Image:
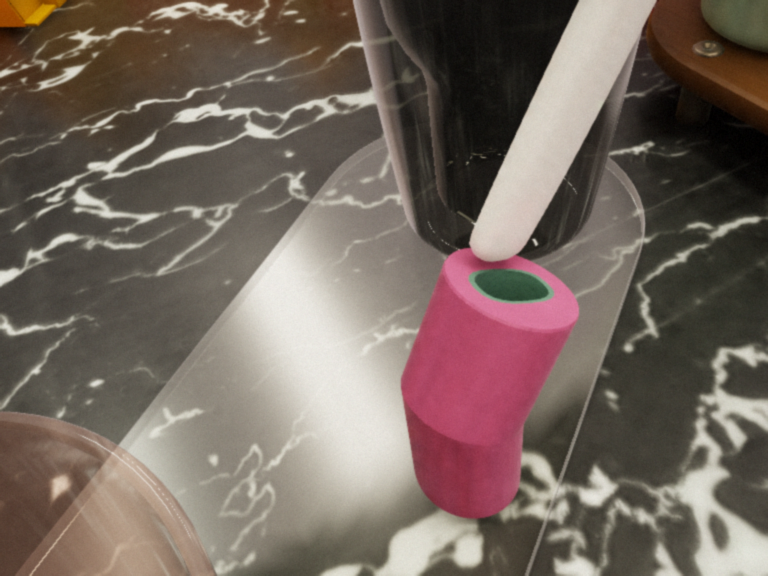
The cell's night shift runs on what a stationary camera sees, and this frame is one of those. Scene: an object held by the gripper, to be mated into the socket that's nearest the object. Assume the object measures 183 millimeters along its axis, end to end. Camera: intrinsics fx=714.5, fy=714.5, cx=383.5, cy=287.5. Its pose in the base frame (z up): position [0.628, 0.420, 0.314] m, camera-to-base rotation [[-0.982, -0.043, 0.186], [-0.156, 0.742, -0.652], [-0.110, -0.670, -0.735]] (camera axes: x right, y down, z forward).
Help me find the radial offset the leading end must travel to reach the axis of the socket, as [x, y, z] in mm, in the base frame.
[-5.5, 5.1, -0.2]
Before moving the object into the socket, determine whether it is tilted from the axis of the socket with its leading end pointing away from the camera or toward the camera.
Away
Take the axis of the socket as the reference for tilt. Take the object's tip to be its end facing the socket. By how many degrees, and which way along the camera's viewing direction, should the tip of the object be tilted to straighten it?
2° toward the camera
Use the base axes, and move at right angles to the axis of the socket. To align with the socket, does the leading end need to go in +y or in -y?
+y
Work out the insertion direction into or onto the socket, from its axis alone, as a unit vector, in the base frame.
[0.32, 0.31, -0.89]
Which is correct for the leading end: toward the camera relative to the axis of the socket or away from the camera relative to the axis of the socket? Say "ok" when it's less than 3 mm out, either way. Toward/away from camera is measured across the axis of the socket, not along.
Away
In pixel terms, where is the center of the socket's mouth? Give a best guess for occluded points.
(511, 285)
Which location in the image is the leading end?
(488, 259)
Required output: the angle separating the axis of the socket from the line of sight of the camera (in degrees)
63 deg
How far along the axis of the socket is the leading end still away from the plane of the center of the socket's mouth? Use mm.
1.5 mm
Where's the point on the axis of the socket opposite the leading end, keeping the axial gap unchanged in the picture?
(514, 279)
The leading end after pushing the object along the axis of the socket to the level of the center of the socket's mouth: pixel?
(486, 265)
